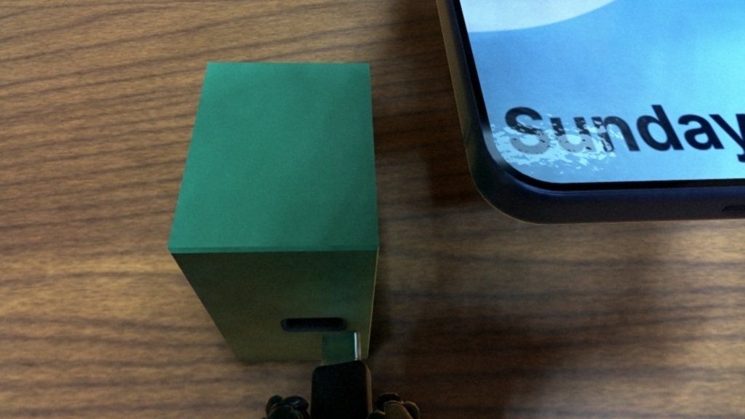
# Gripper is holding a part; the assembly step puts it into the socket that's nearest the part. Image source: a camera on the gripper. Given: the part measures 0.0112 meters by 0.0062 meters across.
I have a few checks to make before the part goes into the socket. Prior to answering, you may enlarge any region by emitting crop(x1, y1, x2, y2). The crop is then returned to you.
crop(210, 209, 420, 419)
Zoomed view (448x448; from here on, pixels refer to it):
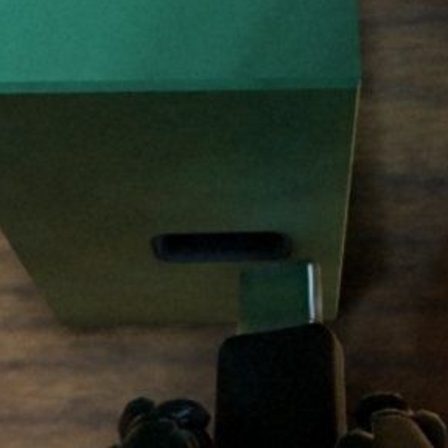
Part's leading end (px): (279, 265)
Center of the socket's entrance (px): (222, 247)
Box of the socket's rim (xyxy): [153, 231, 286, 262]
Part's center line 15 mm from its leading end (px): (279, 416)
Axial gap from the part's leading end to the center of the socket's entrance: 2.5 mm
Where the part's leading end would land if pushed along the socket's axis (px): (279, 240)
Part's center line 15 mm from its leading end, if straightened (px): (280, 426)
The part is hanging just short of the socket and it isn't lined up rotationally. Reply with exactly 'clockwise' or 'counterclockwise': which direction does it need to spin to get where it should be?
clockwise
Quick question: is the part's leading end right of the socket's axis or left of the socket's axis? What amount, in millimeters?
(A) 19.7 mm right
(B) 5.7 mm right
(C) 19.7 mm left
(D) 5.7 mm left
B
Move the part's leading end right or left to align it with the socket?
Left
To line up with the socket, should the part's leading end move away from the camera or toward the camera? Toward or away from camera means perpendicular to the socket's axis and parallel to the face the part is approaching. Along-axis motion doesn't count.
Away
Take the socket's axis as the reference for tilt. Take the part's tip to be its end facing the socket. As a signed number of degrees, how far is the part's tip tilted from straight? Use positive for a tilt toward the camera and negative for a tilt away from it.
-10°
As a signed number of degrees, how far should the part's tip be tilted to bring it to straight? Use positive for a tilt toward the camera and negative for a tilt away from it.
+10°
